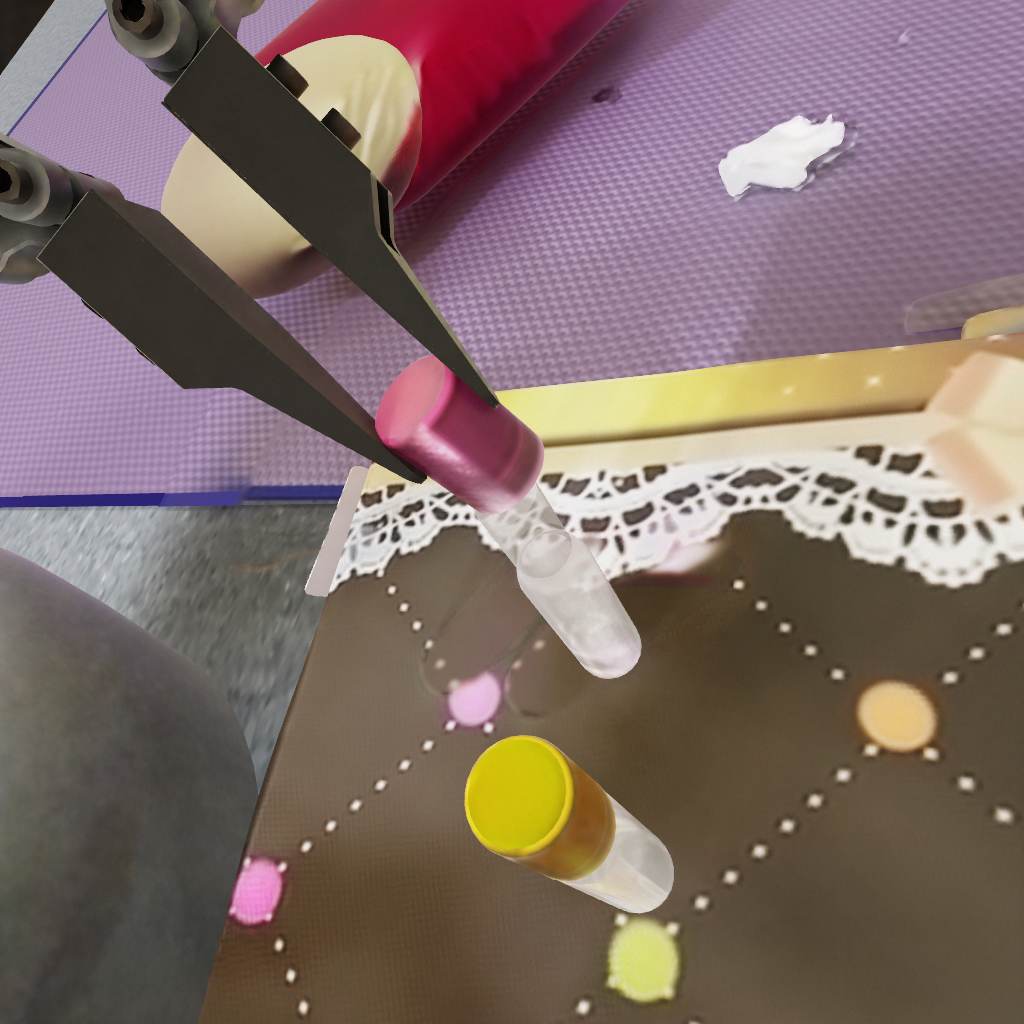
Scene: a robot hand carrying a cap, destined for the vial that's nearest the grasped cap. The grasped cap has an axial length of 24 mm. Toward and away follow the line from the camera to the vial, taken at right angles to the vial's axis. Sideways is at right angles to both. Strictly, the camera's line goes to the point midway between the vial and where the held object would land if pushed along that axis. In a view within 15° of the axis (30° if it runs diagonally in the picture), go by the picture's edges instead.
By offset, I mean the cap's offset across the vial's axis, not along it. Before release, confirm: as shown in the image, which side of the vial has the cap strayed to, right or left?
Right

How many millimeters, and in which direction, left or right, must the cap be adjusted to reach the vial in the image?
2.6 mm, left

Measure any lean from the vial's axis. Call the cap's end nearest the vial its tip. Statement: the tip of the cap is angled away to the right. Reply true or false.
true

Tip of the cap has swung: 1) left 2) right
2

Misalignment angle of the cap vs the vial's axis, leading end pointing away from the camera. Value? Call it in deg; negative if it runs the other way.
-11

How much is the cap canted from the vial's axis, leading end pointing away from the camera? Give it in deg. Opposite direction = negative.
-11

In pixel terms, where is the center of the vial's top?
(504, 495)

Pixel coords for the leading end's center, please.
(505, 471)

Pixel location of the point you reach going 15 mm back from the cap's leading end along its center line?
(447, 426)

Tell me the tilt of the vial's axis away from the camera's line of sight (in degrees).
39

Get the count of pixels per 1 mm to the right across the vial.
5.5

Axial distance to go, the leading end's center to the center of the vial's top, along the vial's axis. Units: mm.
6.3 mm

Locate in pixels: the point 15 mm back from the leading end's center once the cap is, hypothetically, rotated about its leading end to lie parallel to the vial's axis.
(471, 420)

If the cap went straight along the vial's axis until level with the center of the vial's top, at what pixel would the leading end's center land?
(518, 491)
